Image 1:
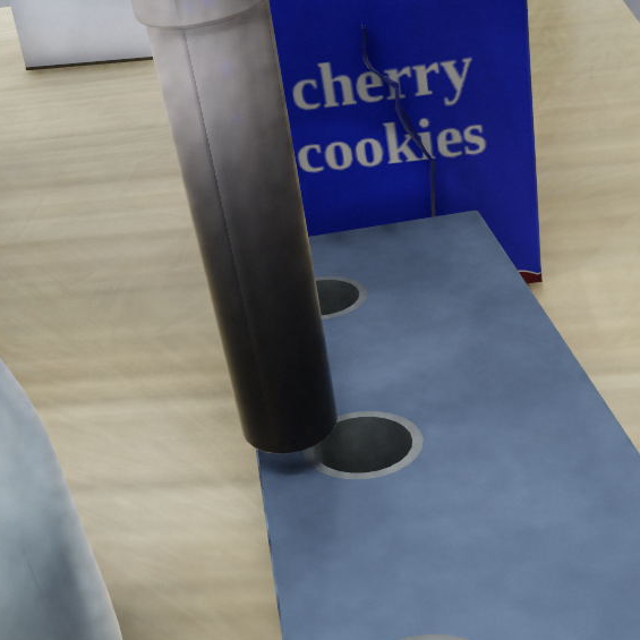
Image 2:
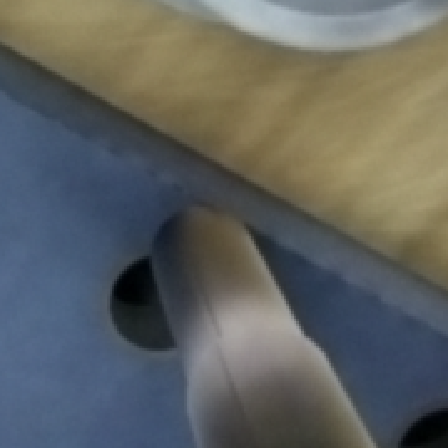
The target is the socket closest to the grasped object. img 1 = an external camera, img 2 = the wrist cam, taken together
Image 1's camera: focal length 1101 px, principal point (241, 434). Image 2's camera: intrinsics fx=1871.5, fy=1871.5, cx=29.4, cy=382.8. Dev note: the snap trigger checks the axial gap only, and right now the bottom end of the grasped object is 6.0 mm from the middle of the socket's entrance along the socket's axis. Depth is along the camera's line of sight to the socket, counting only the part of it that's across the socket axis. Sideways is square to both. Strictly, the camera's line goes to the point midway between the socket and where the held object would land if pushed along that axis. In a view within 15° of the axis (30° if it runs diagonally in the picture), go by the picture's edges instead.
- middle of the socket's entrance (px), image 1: (362, 443)
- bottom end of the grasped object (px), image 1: (290, 424)
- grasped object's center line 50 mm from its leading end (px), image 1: (227, 115)
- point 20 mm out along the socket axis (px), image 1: (351, 331)
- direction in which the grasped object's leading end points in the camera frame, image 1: [0.18, 0.77, 0.60]
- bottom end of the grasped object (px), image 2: (201, 254)
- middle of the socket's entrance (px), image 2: (161, 303)
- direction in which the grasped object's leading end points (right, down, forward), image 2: [-0.02, -0.31, 0.95]
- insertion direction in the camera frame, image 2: [-0.06, -0.39, 0.92]
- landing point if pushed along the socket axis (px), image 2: (195, 241)
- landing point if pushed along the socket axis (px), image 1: (294, 456)
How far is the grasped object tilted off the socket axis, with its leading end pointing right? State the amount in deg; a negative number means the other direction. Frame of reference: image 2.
0
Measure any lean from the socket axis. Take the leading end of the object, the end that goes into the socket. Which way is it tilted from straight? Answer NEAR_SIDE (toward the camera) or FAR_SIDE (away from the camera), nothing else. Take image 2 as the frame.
FAR_SIDE
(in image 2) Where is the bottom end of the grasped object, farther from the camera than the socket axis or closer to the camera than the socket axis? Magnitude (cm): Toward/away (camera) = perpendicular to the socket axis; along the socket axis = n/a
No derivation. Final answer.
closer, 0.72 cm
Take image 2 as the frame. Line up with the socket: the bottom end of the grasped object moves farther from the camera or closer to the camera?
farther
